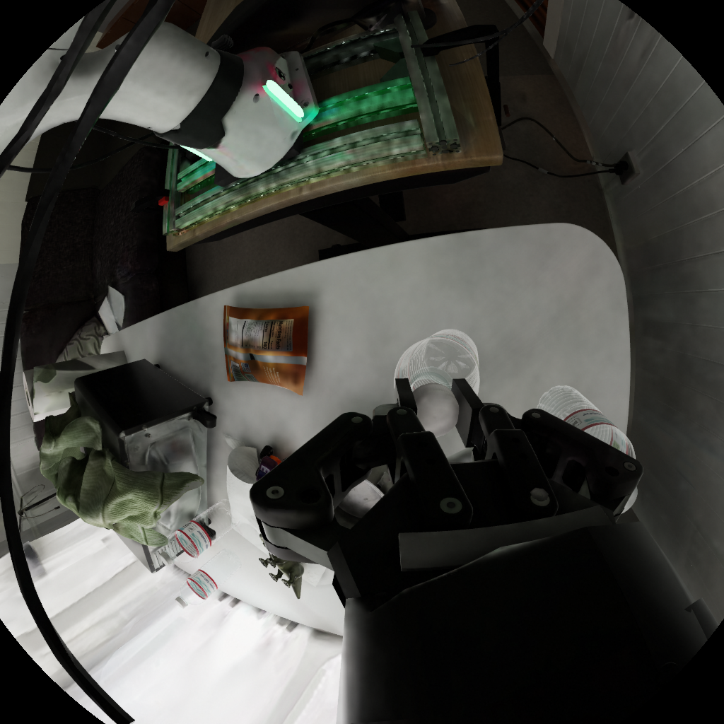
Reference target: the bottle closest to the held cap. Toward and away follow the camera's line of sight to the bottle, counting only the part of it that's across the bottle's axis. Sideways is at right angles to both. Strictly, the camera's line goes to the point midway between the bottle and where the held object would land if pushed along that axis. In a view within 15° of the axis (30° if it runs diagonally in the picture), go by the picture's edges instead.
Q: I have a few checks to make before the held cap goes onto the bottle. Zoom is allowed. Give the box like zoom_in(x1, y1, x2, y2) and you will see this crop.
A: zoom_in(350, 340, 470, 460)
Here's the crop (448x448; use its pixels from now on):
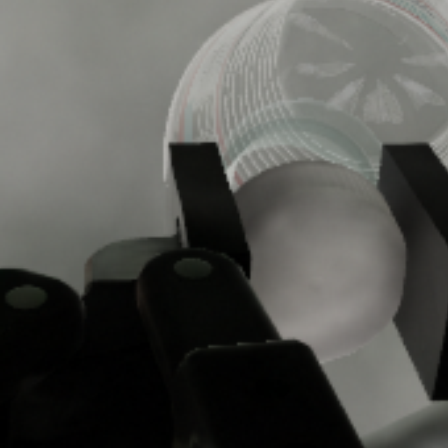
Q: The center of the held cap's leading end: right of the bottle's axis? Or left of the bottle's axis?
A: right
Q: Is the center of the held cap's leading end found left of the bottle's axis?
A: no
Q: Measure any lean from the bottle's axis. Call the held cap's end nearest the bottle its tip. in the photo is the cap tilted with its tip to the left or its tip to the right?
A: left
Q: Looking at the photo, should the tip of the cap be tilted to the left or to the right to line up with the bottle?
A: To the right.
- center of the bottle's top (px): (294, 202)
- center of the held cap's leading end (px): (302, 247)
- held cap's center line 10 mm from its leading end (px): (315, 280)
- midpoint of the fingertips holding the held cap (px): (294, 200)
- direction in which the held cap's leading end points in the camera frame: [0.03, -0.31, 0.95]
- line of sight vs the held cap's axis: 29°
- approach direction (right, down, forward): [0.35, -0.16, 0.92]
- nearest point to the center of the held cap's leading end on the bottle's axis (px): (272, 242)
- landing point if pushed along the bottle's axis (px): (321, 207)
